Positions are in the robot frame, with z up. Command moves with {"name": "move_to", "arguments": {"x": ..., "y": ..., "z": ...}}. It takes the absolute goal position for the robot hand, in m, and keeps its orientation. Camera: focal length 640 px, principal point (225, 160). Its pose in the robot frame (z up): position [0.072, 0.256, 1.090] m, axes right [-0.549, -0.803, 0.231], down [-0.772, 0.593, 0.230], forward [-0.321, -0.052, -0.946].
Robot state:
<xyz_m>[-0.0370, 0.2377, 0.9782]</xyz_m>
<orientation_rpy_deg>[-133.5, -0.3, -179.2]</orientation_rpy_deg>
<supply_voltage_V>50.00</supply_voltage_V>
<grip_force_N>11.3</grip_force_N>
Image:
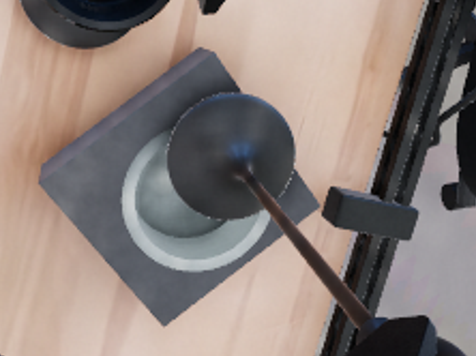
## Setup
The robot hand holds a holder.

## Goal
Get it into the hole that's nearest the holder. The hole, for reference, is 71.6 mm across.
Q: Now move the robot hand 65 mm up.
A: {"name": "move_to", "arguments": {"x": -0.0370, "y": 0.2377, "z": 1.0432}}
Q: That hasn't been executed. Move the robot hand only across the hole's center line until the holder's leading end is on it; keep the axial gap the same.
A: {"name": "move_to", "arguments": {"x": -0.0483, "y": 0.2641, "z": 0.9782}}
